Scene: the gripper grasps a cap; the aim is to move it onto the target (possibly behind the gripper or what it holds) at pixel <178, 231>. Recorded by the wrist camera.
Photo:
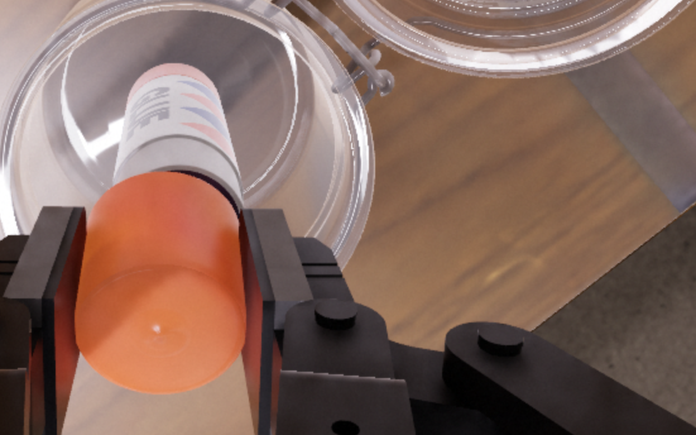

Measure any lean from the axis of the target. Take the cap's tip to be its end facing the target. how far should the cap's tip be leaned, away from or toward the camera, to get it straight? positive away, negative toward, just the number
+15°
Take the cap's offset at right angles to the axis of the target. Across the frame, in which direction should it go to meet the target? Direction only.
right
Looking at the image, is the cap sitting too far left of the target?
Yes
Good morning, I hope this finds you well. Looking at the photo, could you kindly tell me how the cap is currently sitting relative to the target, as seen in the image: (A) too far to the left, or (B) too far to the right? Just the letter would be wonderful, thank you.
A
